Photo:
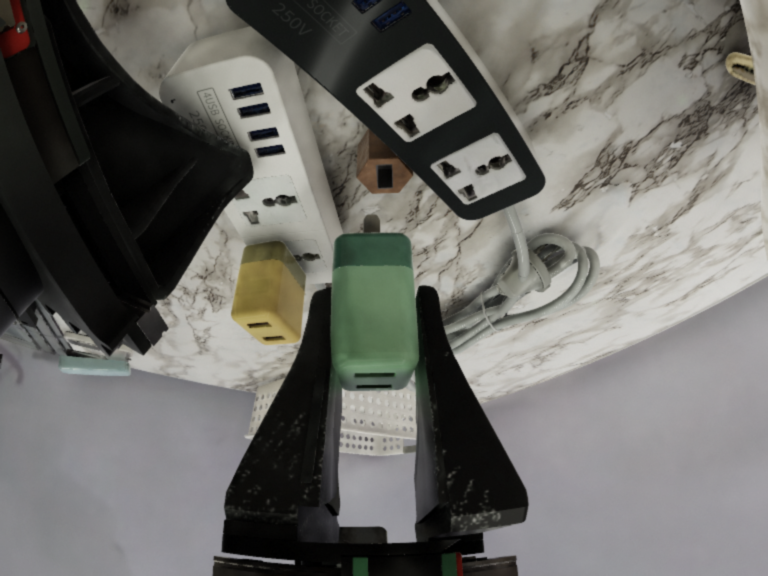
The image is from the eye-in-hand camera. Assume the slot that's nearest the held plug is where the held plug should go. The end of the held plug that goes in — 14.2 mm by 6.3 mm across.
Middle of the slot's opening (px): (384, 176)
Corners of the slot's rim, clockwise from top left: (376, 165), (391, 165), (392, 187), (378, 187)
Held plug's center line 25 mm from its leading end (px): (372, 281)
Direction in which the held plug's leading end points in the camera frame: [-0.03, -0.90, 0.43]
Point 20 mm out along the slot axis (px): (385, 208)
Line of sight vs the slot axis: 44°
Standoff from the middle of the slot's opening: 36.3 mm

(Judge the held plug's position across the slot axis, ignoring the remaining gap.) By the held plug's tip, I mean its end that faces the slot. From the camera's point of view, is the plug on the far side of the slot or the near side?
The near side

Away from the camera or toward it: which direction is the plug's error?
Toward the camera.

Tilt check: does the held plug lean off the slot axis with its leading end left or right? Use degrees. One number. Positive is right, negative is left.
-1

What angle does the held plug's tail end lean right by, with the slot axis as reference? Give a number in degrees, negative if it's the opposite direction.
1

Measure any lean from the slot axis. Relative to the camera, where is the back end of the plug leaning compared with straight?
Away from the camera

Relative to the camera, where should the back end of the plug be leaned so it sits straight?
Toward the camera
